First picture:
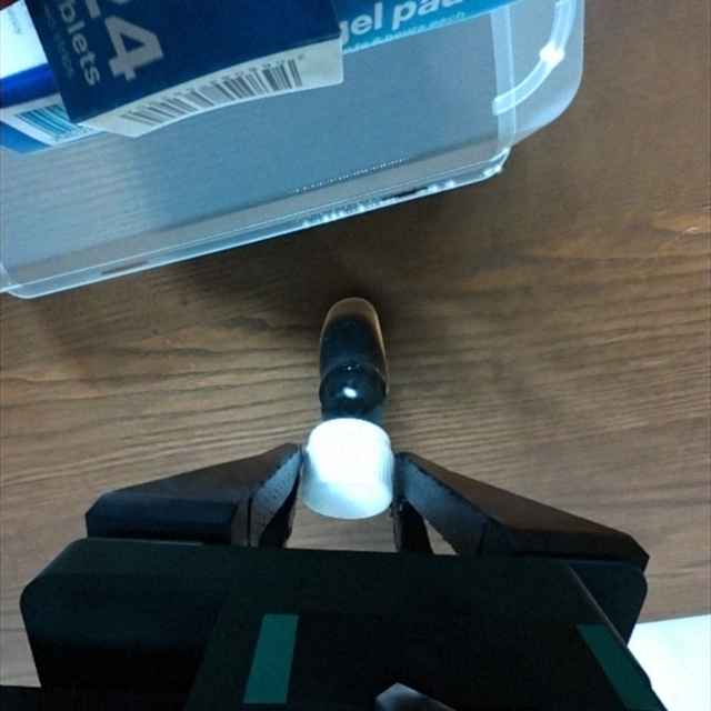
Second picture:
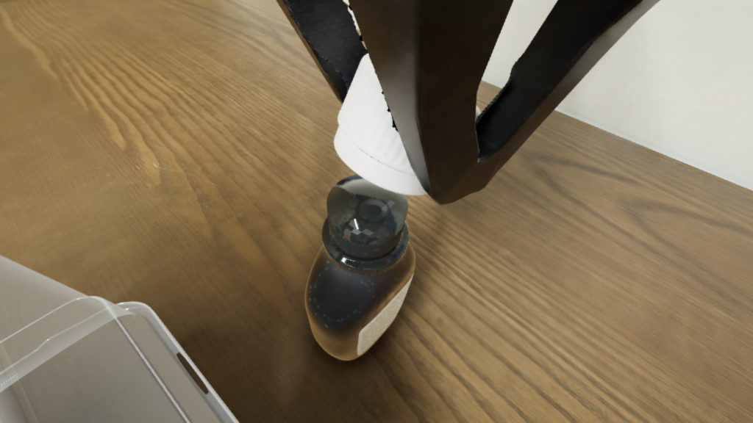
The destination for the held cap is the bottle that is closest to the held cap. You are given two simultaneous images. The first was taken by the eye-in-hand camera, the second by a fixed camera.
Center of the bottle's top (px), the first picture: (352, 411)
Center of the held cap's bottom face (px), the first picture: (349, 442)
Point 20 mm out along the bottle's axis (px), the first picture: (350, 440)
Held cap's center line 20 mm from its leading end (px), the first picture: (346, 496)
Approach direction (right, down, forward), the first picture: [0.02, -0.34, 0.94]
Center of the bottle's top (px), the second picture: (367, 202)
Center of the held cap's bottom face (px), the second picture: (386, 160)
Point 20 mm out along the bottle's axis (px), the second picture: (371, 148)
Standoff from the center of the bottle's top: 1.40 cm
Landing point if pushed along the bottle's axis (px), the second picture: (382, 196)
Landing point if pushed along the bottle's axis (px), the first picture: (350, 422)
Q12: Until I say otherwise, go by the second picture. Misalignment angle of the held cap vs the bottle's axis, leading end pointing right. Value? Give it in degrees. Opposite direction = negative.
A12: -18
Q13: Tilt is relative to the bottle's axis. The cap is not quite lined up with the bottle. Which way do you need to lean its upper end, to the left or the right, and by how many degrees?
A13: To the left, 18°
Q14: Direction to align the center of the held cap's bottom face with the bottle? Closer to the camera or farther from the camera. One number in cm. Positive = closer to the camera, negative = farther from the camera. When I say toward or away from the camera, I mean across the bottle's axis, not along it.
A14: 0.29
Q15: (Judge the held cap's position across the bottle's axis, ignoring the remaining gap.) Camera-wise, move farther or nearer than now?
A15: Nearer
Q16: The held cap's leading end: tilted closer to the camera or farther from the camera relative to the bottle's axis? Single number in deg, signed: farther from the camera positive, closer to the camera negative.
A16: -14
